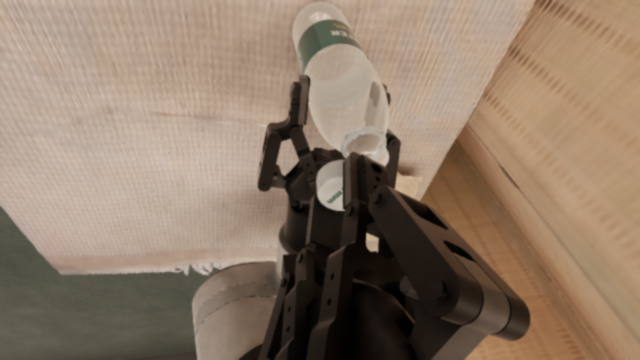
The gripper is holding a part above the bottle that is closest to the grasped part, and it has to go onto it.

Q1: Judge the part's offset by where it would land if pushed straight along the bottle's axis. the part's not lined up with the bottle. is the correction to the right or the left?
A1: to the right
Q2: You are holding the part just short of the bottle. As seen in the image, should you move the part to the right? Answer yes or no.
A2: Yes
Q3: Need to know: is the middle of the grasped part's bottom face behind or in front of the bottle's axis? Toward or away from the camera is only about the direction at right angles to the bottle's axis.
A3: in front
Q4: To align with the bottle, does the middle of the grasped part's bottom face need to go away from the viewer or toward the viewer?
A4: away
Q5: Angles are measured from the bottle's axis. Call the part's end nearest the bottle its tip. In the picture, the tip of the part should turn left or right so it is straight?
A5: left
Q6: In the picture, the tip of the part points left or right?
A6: right
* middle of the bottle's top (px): (369, 161)
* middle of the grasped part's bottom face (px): (342, 178)
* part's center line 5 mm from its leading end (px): (342, 184)
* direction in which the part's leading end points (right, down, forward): [0.01, -0.72, 0.70]
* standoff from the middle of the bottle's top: 19.1 mm
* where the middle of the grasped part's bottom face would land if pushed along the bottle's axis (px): (336, 157)
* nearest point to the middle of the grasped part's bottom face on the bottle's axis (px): (377, 182)
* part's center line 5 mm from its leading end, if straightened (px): (344, 184)
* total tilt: 8.4°
